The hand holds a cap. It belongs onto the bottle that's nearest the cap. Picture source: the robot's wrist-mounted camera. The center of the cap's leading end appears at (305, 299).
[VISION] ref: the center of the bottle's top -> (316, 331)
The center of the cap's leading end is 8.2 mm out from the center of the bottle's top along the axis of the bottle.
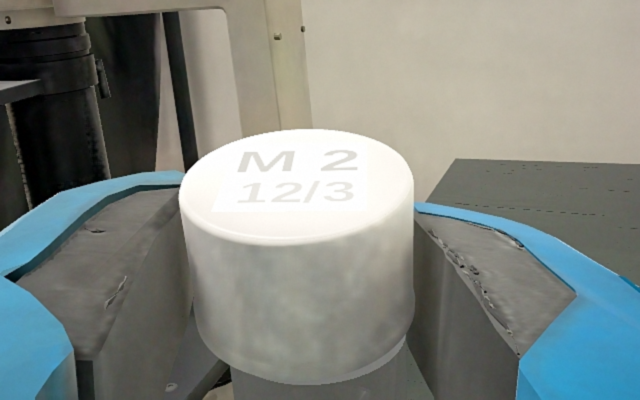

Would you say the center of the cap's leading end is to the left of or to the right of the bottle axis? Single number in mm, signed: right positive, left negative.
-1.6
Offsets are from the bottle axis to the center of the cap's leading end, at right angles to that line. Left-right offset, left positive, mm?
1.6 mm
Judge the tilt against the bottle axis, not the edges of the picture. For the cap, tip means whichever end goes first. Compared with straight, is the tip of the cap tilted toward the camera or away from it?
The tip is tilted 11.1° away from the camera.
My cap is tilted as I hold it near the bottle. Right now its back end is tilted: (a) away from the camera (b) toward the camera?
b
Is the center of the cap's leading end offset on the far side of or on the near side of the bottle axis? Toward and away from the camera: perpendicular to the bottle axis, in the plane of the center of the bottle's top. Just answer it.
near side
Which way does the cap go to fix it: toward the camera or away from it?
Away from the camera, 1.9 mm.
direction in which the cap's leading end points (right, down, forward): [0.05, 0.86, 0.51]
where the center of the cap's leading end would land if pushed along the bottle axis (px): (308, 337)
